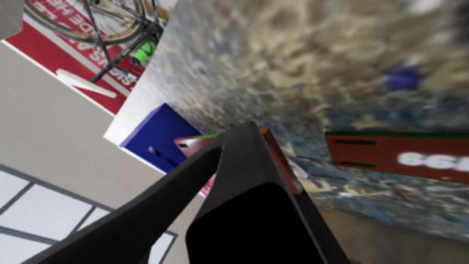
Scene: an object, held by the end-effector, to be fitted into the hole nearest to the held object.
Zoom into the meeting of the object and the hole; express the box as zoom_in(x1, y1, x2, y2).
zoom_in(100, 24, 340, 264)
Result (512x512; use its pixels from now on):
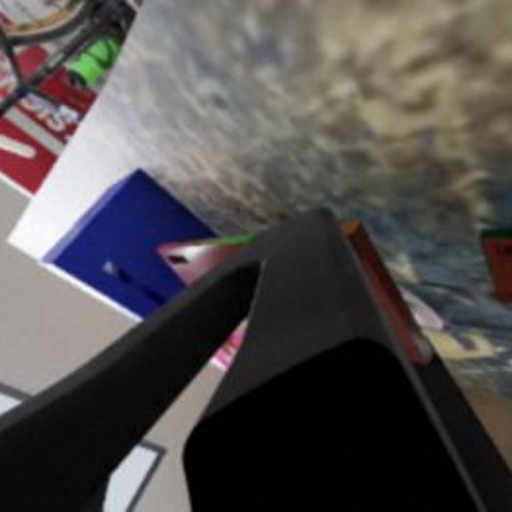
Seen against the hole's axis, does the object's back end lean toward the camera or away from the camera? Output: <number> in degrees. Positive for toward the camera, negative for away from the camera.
1
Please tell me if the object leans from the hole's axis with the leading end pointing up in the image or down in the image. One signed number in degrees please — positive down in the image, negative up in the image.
0
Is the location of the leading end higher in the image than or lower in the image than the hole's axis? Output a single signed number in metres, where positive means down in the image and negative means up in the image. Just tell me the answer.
-0.005
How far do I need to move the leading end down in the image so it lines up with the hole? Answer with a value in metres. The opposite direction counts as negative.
0.005
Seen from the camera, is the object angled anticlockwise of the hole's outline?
No
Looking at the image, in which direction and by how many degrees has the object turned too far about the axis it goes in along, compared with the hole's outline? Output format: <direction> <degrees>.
clockwise 13
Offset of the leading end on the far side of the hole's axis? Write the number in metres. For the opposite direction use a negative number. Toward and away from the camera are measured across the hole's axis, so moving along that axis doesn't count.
0.005
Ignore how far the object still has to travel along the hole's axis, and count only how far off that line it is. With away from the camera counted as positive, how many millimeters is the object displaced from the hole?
5 mm
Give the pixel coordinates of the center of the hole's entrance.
[137, 285]
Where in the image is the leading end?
[186, 279]
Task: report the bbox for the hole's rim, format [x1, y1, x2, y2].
[102, 261, 168, 307]
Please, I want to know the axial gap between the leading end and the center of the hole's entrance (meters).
0.033 m
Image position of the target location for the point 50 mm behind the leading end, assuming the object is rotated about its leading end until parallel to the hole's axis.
[281, 289]
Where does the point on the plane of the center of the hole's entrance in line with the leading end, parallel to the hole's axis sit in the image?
[152, 275]
